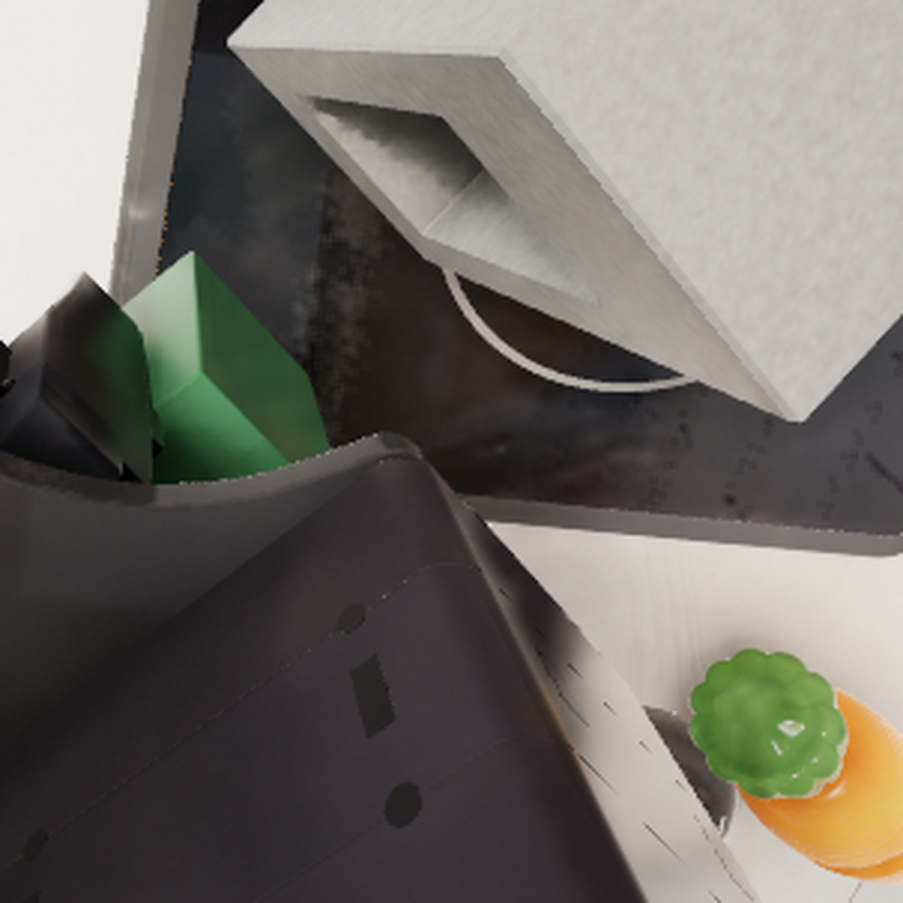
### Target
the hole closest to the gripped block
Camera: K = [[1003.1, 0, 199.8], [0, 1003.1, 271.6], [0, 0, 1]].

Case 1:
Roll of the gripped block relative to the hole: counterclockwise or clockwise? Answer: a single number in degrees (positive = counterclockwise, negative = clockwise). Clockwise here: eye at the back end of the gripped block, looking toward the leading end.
4
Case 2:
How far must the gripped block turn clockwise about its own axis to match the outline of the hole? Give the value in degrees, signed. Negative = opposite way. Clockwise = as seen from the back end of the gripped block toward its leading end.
4
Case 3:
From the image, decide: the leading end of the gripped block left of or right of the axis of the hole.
Right
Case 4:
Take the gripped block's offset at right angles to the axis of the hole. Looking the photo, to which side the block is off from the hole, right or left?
Right
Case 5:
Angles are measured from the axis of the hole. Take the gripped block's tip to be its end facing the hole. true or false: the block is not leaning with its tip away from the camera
true
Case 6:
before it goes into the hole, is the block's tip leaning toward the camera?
yes
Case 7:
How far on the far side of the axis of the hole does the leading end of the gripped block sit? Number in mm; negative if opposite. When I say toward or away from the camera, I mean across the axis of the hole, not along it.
-3.4
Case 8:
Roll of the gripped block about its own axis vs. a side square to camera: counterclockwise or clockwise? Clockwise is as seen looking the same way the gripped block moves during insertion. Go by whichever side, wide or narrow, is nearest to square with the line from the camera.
Clockwise
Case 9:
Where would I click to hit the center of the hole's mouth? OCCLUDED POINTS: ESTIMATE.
[430, 187]
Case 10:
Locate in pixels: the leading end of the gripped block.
[265, 373]
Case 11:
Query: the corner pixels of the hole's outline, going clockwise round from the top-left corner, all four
[292, 92], [441, 116], [604, 307], [422, 235]
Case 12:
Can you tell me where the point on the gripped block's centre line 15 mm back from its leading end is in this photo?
[173, 445]
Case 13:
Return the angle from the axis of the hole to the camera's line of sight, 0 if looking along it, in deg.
77°
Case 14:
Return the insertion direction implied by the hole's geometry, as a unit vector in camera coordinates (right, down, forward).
[0.68, -0.73, 0.02]
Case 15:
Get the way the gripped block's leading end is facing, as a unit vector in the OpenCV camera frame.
[0.76, -0.62, -0.20]
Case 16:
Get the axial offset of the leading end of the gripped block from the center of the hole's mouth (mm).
31.5 mm
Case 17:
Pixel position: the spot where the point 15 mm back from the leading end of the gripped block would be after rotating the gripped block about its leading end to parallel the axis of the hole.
[181, 463]
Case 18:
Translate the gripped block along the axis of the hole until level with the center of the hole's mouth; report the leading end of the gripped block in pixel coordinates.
[439, 187]
